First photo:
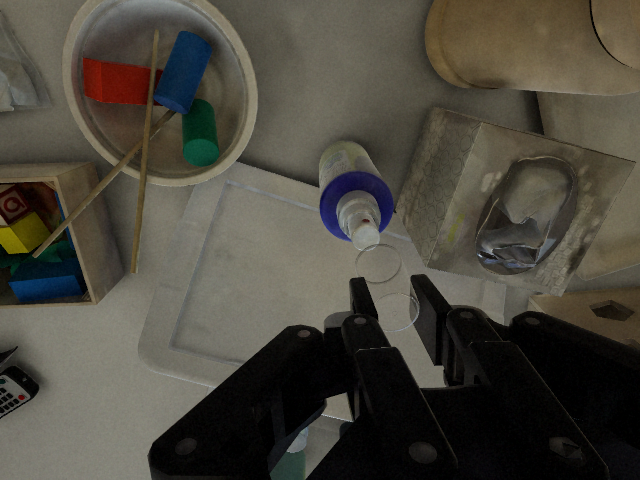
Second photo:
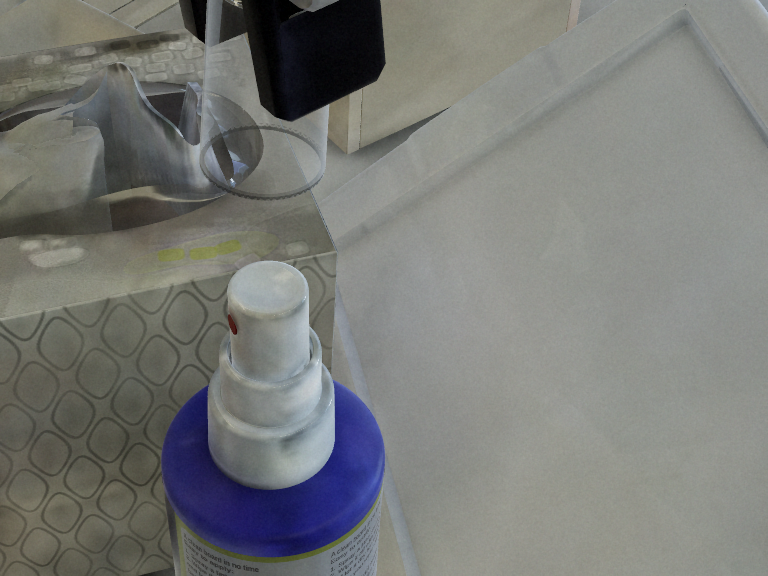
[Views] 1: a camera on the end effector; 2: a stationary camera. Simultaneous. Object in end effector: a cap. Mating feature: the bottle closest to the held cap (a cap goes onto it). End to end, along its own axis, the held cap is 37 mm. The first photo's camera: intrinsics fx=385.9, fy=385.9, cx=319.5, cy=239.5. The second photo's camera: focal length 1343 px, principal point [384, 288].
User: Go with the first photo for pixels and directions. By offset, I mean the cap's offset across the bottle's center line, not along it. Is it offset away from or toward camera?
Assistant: Away

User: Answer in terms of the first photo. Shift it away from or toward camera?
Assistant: Toward

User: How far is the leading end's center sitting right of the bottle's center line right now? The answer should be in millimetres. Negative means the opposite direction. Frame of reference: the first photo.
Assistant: 2.2

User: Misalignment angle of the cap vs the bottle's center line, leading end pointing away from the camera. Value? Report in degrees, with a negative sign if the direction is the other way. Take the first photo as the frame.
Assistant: -6.2

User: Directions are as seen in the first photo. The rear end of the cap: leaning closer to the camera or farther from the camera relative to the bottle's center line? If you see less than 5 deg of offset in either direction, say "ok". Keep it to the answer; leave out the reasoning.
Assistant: Farther

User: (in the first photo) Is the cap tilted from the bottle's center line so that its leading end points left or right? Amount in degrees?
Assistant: 0.4 deg left

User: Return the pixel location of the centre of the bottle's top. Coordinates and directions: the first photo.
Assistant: [365, 238]

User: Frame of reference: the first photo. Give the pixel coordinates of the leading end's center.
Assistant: [378, 264]

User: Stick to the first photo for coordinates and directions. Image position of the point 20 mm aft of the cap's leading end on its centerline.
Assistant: [386, 288]

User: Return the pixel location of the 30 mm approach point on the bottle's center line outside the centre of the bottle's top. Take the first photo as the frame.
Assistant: [372, 262]

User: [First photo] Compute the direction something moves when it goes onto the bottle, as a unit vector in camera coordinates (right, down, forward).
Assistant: [0.00, -0.39, 0.92]

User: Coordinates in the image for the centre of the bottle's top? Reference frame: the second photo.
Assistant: [267, 286]

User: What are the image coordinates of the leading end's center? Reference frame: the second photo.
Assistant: [262, 162]

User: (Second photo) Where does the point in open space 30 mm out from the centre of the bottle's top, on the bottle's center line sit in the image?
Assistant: [264, 171]

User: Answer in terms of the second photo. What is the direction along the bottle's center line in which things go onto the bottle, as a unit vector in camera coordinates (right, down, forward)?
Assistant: [-0.04, 0.70, 0.72]

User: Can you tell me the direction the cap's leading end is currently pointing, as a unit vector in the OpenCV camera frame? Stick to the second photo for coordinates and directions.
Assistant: [-0.10, 0.75, 0.65]

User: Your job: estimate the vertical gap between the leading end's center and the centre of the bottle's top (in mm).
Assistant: 29.6

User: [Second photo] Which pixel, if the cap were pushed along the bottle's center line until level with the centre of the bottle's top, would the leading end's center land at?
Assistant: [266, 275]

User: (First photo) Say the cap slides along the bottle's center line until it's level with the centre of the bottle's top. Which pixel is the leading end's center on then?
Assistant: [370, 240]
